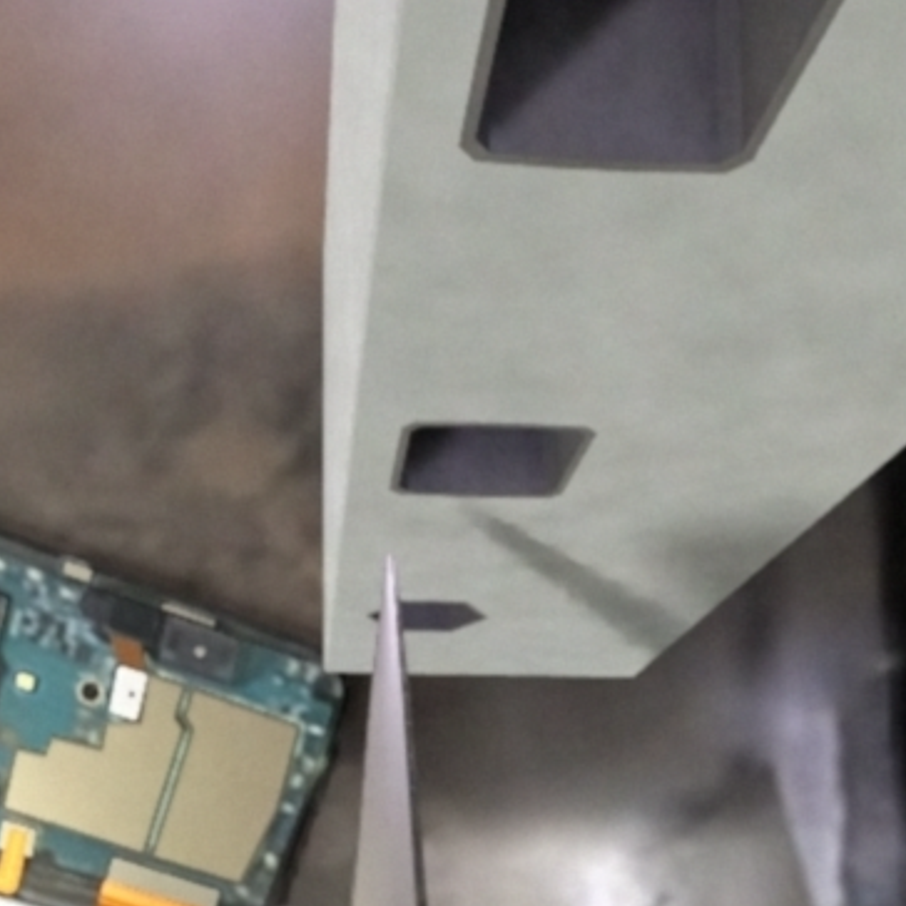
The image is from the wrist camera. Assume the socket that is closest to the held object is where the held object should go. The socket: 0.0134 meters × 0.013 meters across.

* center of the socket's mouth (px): [487, 462]
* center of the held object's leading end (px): [391, 556]
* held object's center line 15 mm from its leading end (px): [390, 742]
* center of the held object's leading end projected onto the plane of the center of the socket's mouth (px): [390, 469]
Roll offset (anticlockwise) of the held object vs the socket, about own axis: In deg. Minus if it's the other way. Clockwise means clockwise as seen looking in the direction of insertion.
12
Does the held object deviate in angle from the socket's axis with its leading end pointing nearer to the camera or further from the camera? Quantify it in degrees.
nearer, 13 degrees
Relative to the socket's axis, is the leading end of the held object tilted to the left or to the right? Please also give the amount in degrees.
right, 1 degree
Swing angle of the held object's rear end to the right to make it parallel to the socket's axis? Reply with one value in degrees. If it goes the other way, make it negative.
1
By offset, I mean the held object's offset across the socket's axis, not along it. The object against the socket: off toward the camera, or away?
away
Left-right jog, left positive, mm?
-7.8 mm
